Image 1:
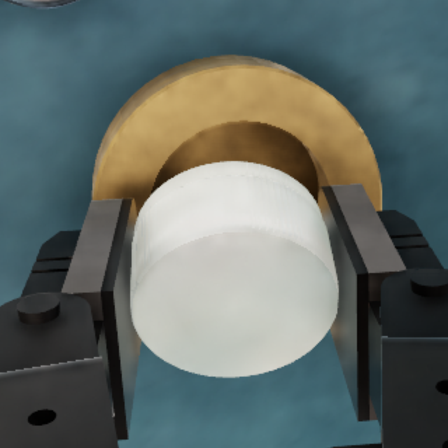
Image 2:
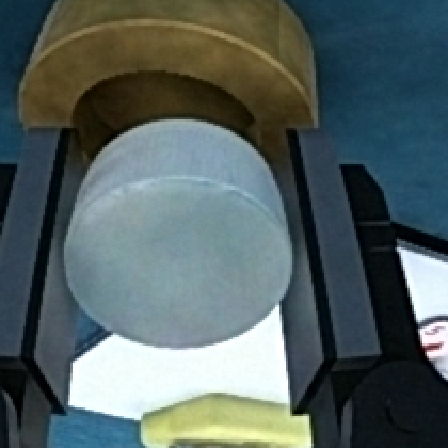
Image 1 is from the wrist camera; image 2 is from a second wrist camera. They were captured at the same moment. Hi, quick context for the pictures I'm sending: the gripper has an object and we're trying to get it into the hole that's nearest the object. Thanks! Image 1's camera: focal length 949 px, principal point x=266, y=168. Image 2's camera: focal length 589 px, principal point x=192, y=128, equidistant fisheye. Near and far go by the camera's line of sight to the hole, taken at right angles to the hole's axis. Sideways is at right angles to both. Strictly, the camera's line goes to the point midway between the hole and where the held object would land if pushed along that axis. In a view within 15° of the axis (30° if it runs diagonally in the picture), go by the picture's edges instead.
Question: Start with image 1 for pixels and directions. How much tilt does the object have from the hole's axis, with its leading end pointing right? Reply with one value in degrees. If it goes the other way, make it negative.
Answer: 14

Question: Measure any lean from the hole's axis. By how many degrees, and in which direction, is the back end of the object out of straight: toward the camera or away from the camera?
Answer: 20°, away from the camera

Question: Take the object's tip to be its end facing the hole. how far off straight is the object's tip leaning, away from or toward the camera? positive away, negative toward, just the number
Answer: -20°
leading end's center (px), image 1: x=229, y=236
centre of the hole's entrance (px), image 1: x=241, y=212
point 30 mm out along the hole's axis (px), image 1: x=272, y=267
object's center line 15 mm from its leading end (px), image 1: x=235, y=302
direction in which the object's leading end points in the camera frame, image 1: [-0.09, -0.61, 0.79]
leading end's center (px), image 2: x=179, y=206
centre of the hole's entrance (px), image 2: x=164, y=138
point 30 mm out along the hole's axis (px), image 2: x=138, y=303
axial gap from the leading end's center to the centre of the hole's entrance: 13.1 mm
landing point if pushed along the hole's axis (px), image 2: x=188, y=140
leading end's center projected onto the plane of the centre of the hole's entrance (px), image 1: x=219, y=214
